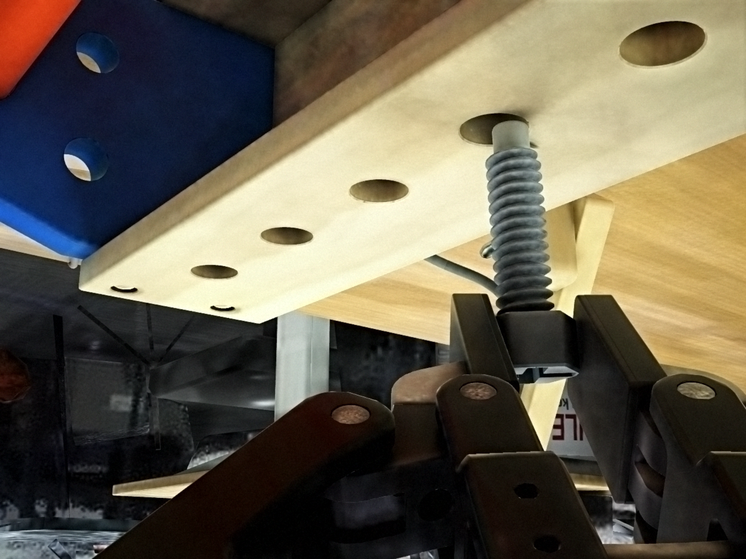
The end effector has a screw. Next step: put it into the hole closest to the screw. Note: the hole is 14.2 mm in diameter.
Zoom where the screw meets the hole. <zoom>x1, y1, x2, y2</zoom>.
<zoom>360, 30, 640, 310</zoom>
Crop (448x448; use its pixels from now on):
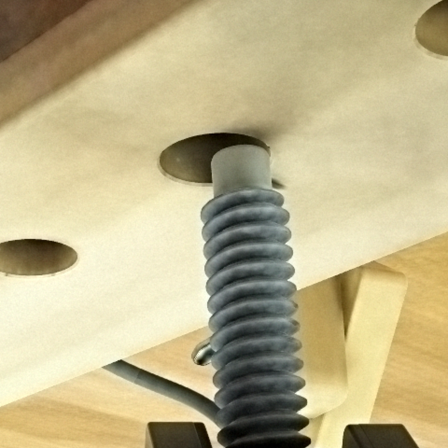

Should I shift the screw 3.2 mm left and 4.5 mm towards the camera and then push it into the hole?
Not yet. That move goes the wrong way. Shift the screw 3.2 mm left and 4.5 mm away from the camera. Then guide it straight in.

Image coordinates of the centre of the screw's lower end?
[239, 155]

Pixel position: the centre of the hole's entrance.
[214, 160]

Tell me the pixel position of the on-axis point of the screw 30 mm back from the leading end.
[258, 380]

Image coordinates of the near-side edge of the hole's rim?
[213, 133]

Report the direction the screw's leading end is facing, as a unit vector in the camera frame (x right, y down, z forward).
[-0.03, -0.95, 0.30]

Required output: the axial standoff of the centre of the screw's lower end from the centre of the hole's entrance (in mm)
1.9 mm

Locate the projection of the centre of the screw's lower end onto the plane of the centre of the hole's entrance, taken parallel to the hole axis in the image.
[238, 142]

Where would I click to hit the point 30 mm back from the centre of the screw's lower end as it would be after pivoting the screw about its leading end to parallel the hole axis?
[252, 379]
